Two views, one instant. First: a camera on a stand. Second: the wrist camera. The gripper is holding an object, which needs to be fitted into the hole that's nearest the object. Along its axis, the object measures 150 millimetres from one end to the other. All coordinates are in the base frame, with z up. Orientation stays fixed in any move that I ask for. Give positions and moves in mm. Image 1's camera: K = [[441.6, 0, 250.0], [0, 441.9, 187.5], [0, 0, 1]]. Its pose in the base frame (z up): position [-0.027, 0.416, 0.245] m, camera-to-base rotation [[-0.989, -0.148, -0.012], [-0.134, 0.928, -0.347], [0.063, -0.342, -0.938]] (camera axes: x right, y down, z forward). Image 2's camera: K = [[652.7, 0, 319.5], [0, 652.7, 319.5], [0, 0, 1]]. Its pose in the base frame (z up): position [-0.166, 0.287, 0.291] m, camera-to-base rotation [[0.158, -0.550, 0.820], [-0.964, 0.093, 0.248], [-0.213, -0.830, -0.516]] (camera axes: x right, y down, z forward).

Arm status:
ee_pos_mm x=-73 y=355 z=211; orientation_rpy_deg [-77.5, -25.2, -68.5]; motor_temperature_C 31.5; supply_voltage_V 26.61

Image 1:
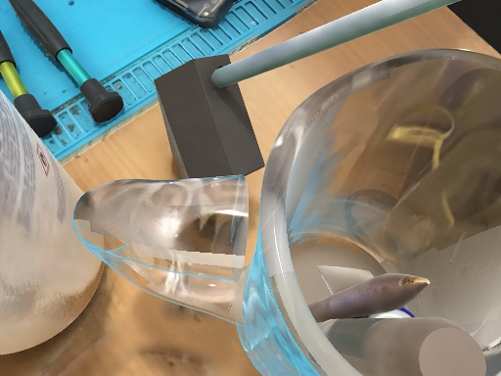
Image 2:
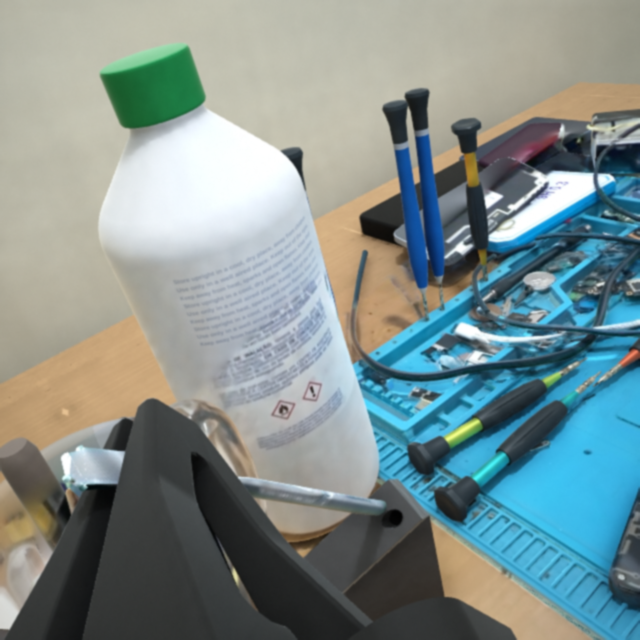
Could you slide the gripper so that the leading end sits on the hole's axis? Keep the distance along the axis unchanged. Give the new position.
x=-76 y=351 z=208
